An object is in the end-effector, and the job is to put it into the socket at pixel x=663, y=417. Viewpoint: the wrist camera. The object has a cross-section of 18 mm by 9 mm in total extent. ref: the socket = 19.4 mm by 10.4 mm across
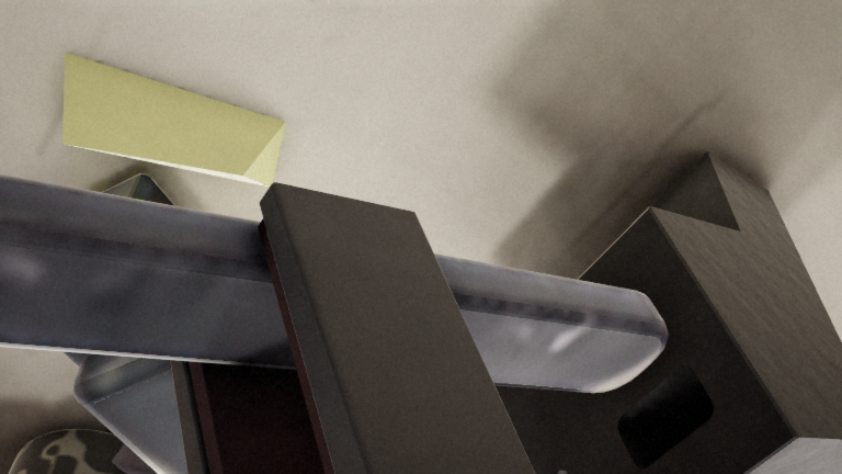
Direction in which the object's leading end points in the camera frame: [0.78, 0.15, 0.60]
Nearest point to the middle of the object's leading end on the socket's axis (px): [625, 415]
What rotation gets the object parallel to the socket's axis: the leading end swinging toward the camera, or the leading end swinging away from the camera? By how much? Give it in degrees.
Away, 1 degree
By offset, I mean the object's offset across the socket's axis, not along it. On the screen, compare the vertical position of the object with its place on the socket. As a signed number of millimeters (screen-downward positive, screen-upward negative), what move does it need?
+11.7 mm
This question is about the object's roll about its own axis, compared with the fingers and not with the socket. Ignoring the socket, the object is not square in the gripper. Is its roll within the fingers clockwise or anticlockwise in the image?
Anticlockwise
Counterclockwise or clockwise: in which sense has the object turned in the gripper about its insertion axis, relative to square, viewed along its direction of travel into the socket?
Counterclockwise
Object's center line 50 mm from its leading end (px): [400, 314]
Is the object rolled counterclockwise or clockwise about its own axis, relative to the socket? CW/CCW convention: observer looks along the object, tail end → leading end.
Counterclockwise
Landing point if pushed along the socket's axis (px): [678, 350]
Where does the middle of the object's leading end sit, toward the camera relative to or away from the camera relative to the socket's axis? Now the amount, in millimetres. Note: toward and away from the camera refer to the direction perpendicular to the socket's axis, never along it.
Toward, 2.2 mm
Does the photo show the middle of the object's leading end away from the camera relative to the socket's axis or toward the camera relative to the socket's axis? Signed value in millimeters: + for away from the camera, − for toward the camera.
-2.2
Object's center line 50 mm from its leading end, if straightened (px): [403, 313]
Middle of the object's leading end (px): [640, 345]
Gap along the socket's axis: 10.3 mm
